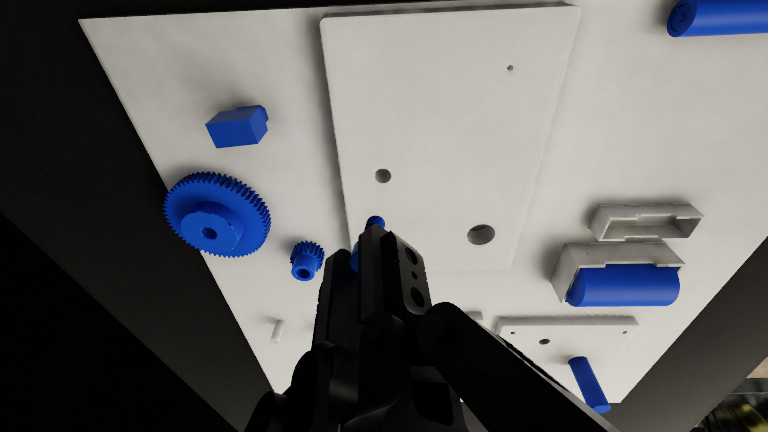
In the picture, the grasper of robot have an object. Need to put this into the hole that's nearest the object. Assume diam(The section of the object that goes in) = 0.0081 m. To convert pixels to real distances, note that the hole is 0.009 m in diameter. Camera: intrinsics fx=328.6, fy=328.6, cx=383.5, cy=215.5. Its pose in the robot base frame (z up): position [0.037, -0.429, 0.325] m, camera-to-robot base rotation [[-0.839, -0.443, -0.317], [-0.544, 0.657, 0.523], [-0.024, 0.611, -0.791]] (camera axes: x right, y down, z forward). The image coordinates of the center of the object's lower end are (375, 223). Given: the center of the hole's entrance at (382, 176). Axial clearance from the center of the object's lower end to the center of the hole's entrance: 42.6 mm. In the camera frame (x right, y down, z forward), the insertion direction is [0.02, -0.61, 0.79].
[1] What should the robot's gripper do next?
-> Tilt the object's tail end 5 deg to the right and 6 deg further from the camera, pivoting on its leading end. Shift the object 1.9 mm to the right and 1.5 mm further from the camera. Then guide it straight in.
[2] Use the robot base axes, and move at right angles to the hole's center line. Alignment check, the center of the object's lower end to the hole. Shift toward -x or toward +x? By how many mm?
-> 2.5 mm -x
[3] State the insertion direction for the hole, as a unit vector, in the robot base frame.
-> [0.00, 0.00, -1.00]
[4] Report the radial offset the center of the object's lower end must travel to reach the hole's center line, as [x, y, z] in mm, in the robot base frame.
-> [-2.5, 0.4, 0.0]
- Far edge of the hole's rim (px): (382, 183)
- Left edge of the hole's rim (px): (374, 175)
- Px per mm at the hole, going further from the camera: 1.6
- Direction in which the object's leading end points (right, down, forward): [0.11, -0.52, 0.85]
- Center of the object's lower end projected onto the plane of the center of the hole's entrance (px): (379, 173)
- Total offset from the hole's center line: 2.5 mm
